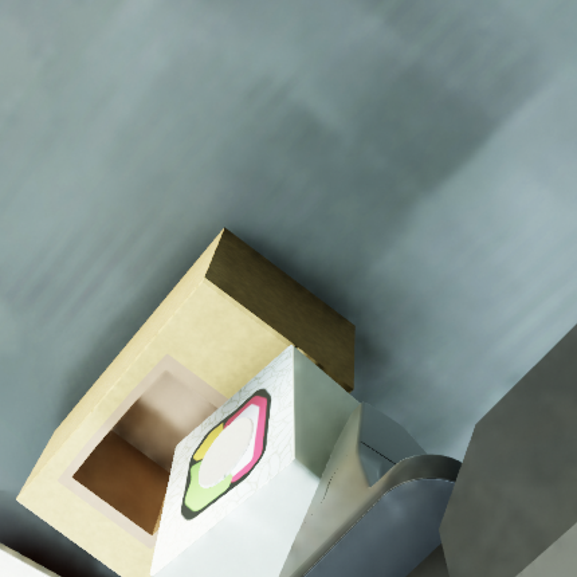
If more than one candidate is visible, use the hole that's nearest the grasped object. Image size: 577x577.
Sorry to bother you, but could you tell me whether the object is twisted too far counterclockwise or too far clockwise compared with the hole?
Clockwise

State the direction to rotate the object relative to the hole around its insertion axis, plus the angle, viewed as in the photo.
counterclockwise, 6°

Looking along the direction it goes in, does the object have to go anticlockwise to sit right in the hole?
Yes

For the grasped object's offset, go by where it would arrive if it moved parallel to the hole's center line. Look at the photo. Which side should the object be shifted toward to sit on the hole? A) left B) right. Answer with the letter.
A

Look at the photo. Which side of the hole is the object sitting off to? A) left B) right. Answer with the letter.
B

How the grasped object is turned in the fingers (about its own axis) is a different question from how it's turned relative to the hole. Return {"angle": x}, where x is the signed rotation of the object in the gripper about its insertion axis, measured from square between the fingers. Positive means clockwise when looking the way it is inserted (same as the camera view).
{"angle": 8}

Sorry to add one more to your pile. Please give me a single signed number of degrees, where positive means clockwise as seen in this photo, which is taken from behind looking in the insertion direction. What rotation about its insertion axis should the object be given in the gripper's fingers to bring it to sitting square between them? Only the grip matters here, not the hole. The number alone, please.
-8

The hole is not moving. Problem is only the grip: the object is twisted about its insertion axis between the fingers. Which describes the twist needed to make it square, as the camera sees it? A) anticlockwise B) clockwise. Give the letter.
A

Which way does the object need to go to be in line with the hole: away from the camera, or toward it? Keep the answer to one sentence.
It needs to go away from the camera.

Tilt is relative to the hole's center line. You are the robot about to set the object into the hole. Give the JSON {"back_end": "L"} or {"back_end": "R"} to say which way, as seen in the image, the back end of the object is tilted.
{"back_end": "R"}

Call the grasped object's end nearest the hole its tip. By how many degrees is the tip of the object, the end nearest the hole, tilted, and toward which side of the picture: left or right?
5° to the left
